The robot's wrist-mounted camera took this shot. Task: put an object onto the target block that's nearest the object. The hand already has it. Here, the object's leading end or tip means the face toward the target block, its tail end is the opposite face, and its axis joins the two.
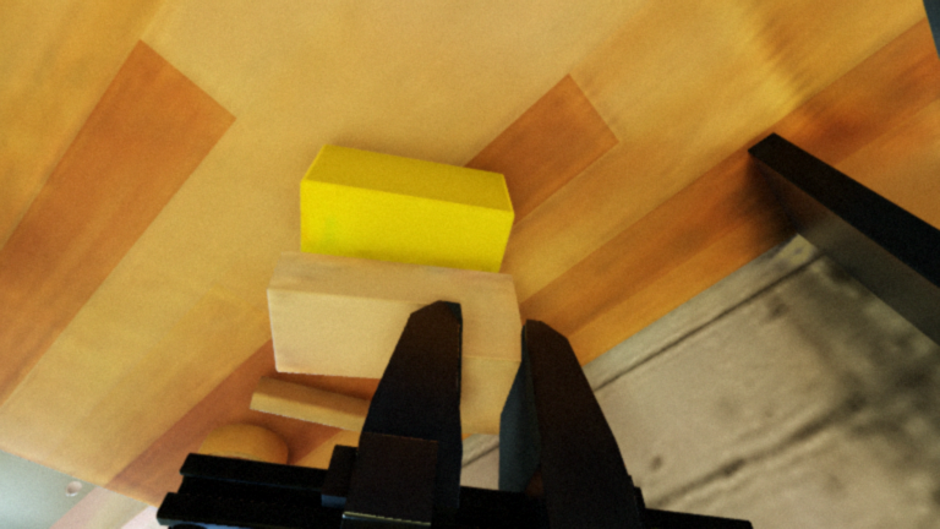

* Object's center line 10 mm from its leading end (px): (394, 330)
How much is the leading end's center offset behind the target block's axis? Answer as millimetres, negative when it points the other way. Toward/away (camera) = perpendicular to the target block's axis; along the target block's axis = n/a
8.3
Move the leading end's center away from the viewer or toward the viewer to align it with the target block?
Toward
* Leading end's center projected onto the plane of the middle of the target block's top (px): (402, 264)
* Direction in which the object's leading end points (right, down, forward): [-0.05, -0.63, 0.78]
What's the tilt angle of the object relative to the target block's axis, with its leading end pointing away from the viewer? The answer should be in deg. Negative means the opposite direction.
-5
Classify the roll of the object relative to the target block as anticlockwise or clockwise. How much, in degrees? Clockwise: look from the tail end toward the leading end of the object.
1° anticlockwise
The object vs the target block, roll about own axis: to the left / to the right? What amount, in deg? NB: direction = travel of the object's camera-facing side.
1° left
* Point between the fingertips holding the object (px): (484, 341)
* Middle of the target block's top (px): (405, 241)
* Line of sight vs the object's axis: 44°
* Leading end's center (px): (397, 303)
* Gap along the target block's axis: 18.4 mm
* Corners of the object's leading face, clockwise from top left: (282, 248), (512, 273), (489, 346), (289, 330)
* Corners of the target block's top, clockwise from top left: (298, 179), (516, 213), (493, 293), (299, 268)
